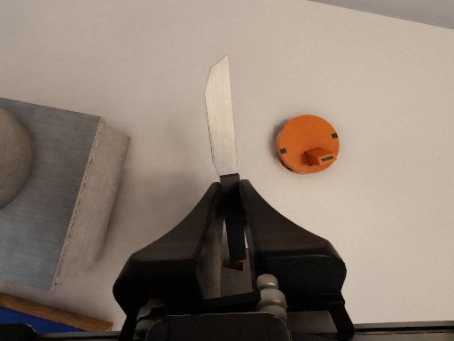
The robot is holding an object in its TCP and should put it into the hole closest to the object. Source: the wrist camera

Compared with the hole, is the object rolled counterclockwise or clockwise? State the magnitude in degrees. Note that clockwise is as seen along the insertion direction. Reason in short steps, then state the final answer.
Across its leading end, its midline runs from (229, 259) to (245, 255)
Matched to the hole, that would run from (228, 257) to (245, 257)
So it's rolled about 13° counterclockwise
Final answer: 13° counterclockwise
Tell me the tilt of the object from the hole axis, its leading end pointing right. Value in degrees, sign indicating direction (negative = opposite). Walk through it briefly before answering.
Leading end at (237, 257)
50 mm back along its center line: (230, 192)
If it were straight, that would be at (250, 189)
The difference has a component of 18.2 px left
At about 1.53 px/mm, that's 18.2 / 1.53 = 11.9 mm
Its back end leans asin(11.9 / 50) = 14° that way, so its leading end points right
Final answer: 14
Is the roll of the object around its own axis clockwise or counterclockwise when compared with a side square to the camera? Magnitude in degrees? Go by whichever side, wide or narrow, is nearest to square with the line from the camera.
8° counterclockwise
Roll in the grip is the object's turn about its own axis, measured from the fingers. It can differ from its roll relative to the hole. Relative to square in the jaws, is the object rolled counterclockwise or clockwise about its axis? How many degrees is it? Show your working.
Across its leading end, its midline runs from (229, 259) to (245, 255)
Square in the fingers, that would run from (228, 258) to (245, 257)
So it's rolled about 11° counterclockwise
Final answer: 11° counterclockwise
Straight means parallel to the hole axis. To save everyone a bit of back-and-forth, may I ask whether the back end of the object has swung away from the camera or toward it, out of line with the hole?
Toward
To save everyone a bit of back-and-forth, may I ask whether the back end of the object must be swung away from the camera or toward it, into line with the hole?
Away
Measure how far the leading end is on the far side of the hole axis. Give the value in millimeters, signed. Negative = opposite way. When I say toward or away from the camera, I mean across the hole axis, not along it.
-0.1
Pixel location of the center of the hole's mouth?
(232, 264)
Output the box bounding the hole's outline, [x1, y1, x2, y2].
[221, 258, 243, 271]
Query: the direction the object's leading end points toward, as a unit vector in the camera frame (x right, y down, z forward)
[0.10, 0.96, 0.27]
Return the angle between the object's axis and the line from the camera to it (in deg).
49
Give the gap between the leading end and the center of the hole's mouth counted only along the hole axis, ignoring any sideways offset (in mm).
6.2
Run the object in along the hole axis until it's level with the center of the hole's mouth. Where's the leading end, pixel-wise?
(235, 265)
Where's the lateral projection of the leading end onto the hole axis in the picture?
(234, 256)
